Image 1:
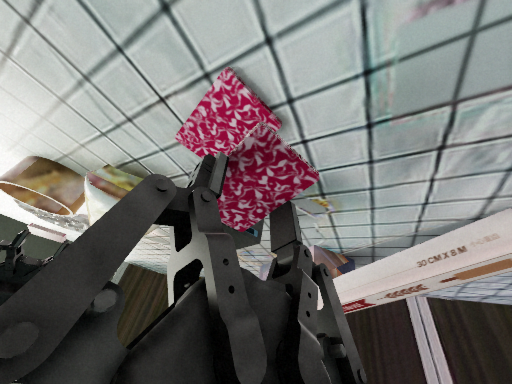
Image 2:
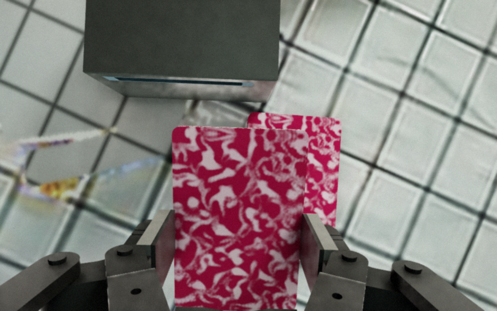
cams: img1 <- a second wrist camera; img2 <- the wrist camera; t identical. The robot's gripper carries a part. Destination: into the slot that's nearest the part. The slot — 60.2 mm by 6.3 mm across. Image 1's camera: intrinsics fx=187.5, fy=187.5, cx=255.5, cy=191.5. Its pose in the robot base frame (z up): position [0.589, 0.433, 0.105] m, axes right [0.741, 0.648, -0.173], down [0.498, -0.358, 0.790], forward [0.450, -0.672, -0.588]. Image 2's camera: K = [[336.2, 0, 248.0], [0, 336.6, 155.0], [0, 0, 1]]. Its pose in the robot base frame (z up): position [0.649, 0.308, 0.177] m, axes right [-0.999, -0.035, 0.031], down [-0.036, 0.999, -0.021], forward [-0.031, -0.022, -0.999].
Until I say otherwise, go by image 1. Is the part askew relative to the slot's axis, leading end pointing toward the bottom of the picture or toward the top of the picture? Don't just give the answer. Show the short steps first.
Leading end at [215, 217]
50 mm back along its center line: [254, 185]
If it were straight, that would be at [252, 198]
The difference has a component of 11.4 px toward the top of the picture
At about 1.4 px/mm, that's 11.4 / 1.4 = 8.1 mm
Its tail end leans asin(8.1 / 50) = 9° that way, so its leading end points toward the bottom of the picture
Answer: down
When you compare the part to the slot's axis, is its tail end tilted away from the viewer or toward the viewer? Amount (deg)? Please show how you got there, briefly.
Leading end at [215, 217]
50 mm back along its center line: [254, 185]
If it were straight, that would be at [252, 198]
The difference has a component of 8.3 px away from the viewer
At about 0.96 px/mm, that's 8.3 / 0.96 = 8.6 mm
Its tail end leans asin(8.6 / 50) = 10° that way, so its leading end points toward the viewer
Answer: 10 degrees away
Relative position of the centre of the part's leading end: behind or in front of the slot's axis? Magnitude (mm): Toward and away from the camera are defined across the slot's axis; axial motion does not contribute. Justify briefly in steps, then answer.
Image 1: leading end at [215, 217], slot at [233, 221]
Image 2: leading end at [241, 127], slot at [179, 81]
Let g be the gap along the axis, d the offset away from image 1's camera, and s the offset downward in image 1
s ≈ -10.7 mm
In image 1 it looks -12.6 mm out along the axis: 0.61 g + 0.79 d + 0.03 s = -12.6
In image 2 it looks 16.9 mm out along the axis: 0.97 g + 0.19 d - 0.12 s = 16.9
Solving: g = 22.6 mm, d = -33.0 mm
Answer: 33.0 mm in front
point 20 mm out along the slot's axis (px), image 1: [244, 216]
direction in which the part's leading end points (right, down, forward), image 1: [-0.67, 0.54, 0.51]
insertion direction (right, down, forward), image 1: [-0.65, 0.36, 0.67]
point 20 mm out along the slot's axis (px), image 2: [178, 123]
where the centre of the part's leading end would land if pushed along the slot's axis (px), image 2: [243, 74]
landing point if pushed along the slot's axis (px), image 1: [203, 223]
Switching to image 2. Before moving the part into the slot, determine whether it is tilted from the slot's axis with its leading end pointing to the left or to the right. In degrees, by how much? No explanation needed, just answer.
1 degree left
